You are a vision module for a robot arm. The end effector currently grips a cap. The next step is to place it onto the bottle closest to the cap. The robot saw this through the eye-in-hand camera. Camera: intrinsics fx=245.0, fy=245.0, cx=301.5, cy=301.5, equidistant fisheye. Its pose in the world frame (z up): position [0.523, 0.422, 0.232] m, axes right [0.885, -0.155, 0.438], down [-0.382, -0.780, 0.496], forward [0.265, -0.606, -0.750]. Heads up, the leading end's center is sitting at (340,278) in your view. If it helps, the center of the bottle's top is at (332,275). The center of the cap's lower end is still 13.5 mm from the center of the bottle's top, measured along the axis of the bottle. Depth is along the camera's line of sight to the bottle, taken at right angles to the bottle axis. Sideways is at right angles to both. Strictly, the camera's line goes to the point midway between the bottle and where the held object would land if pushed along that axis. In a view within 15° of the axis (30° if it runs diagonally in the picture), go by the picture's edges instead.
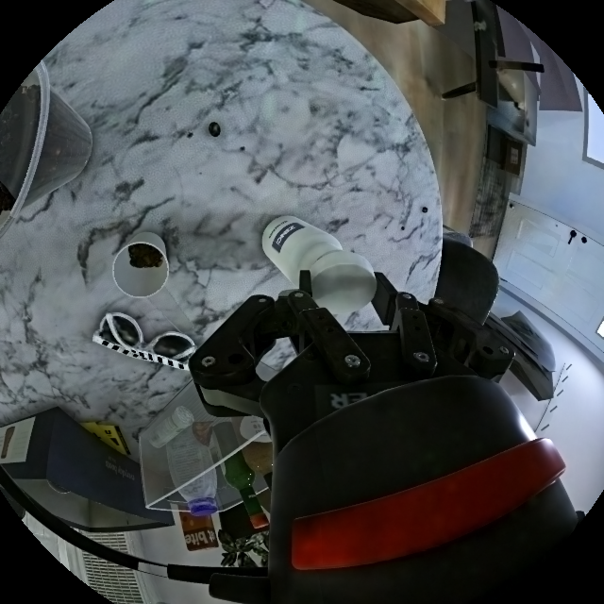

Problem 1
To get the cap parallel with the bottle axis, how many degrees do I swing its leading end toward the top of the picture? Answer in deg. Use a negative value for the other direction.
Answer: -27

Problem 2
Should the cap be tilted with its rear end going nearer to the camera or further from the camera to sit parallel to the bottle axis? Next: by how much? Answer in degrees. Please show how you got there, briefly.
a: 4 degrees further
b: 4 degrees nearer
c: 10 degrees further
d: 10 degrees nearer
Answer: Leading end at (340,278)
10 mm back along its center line: (342,288)
If it were straight, that would be at (349,284)
The difference has a component of 1.7 px nearer to the camera
At about 1.02 px/mm, that's 1.7 / 1.02 = 1.7 mm
Its rear end leans asin(1.7 / 10) = 10° that way, so its leading end points further from the camera
=> c

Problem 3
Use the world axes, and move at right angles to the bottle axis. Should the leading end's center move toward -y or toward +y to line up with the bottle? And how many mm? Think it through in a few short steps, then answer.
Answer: Move toward the bottom of the picture ≈ 1.9 mm, along [-0.79, -0.62, 0.00]
Move further from the camera ≈ 3.7 mm, along [0.62, -0.79, 0.00]
y: 1.9 × -0.62 + 3.7 × -0.79 = -4.1 mm
=> -y, 4.1 mm

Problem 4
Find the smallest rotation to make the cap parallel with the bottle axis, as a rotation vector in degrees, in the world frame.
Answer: [-9, 27, 0]

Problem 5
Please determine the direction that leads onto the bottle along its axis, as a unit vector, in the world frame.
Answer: [0.00, 0.00, -1.00]

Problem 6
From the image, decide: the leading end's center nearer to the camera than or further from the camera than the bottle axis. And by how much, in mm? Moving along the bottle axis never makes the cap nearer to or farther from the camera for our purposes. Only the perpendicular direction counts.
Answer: nearer, 3.7 mm

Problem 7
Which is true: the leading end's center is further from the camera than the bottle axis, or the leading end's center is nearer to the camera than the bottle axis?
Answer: nearer

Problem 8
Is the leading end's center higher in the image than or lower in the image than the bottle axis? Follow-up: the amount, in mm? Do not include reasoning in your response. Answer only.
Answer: higher, 1.9 mm

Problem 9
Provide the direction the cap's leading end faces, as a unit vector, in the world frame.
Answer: [0.46, 0.14, -0.88]
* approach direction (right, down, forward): [-0.44, -0.50, 0.75]
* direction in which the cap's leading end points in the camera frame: [0.00, -0.72, 0.69]
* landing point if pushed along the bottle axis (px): (330,270)
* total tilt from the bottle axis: 29 degrees
